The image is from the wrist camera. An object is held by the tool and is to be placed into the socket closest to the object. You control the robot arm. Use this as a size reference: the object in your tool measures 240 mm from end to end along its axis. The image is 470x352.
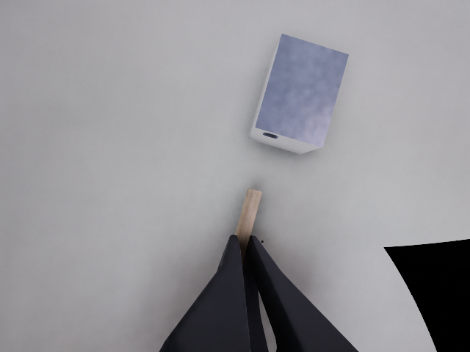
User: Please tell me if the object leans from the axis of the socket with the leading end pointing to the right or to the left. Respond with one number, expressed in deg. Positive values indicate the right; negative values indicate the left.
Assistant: -1

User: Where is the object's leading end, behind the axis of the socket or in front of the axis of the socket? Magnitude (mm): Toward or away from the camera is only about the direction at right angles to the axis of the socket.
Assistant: Hard to tell from this view: probably between 6.0 mm in front and 5.0 mm behind. I'd look again from closer, or from another side.
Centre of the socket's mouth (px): (270, 135)
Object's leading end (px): (254, 189)
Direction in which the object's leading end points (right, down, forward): [0.26, -0.96, 0.03]
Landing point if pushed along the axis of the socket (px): (270, 136)
